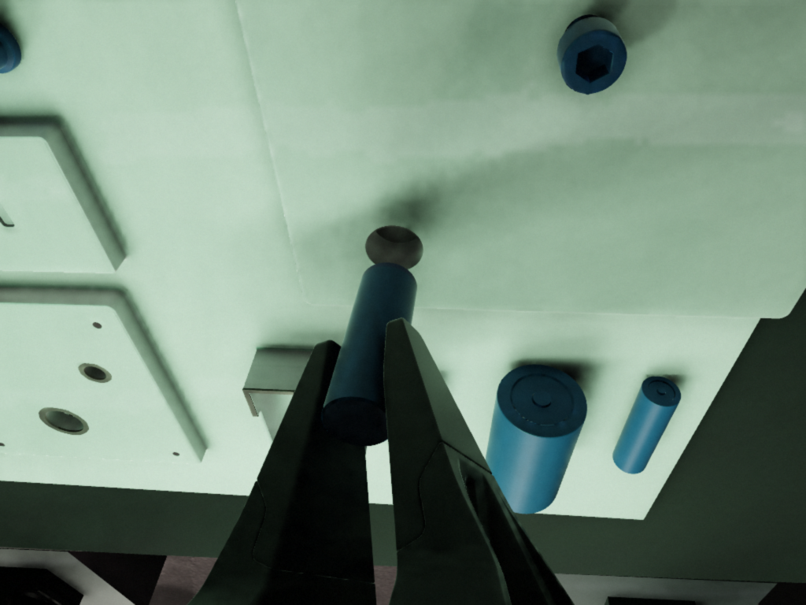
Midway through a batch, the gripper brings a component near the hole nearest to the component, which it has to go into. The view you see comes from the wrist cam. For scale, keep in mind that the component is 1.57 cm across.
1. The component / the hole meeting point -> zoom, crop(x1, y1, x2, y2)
crop(210, 170, 560, 520)
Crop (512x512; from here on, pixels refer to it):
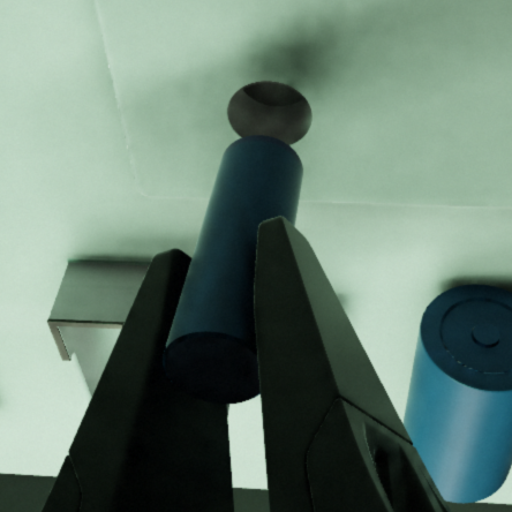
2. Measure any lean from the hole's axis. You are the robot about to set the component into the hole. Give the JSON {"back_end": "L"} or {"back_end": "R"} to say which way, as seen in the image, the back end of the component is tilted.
{"back_end": "L"}
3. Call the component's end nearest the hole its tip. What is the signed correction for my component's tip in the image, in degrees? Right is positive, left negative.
-3°
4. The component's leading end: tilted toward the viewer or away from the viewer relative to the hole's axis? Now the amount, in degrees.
6 degrees away
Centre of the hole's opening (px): (269, 115)
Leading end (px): (262, 168)
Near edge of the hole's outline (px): (274, 82)
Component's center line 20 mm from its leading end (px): (246, 237)
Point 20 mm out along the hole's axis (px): (259, 185)
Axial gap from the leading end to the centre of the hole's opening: 13.4 mm
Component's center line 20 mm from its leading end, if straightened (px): (250, 246)
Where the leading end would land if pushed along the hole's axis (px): (269, 123)
